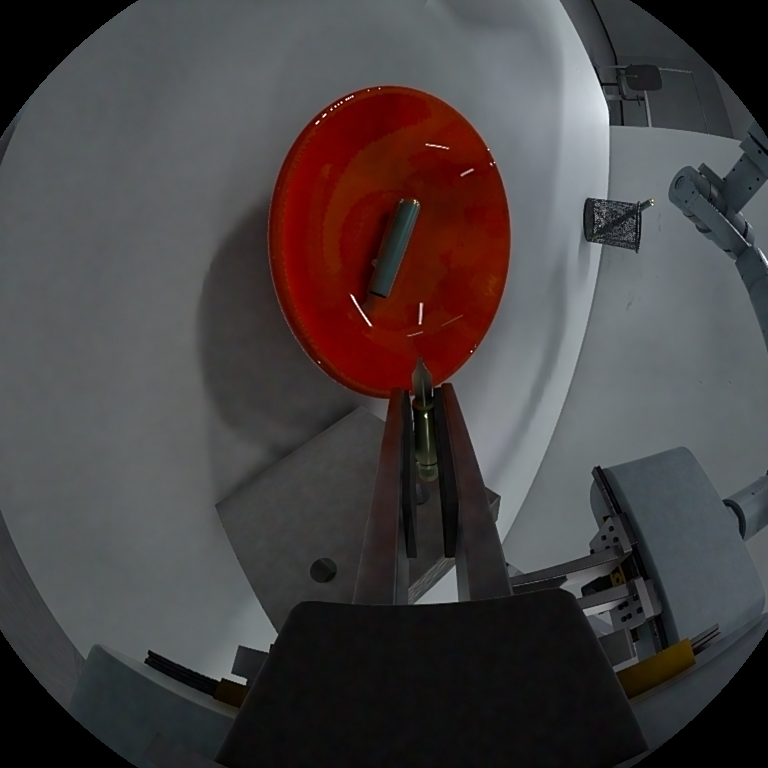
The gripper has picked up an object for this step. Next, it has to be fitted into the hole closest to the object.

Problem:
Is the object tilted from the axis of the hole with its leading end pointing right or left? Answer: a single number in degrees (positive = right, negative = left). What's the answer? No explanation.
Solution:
-4
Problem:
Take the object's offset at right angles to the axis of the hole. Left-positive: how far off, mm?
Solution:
-6.5 mm
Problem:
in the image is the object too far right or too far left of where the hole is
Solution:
too far right
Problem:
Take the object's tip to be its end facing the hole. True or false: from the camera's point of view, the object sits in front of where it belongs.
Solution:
False
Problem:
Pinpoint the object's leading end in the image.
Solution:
(428, 474)
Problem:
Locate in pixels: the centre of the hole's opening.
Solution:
(417, 494)
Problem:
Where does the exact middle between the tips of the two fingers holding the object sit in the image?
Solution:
(424, 418)
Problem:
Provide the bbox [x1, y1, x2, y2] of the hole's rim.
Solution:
[404, 483, 430, 505]
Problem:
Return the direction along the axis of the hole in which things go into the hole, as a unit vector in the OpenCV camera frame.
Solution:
[0.21, 0.79, 0.57]
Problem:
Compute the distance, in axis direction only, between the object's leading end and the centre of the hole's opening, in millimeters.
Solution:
7.7 mm
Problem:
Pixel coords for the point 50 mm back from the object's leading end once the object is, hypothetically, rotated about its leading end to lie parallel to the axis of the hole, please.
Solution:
(411, 383)
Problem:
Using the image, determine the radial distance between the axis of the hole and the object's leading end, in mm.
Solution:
7.6 mm
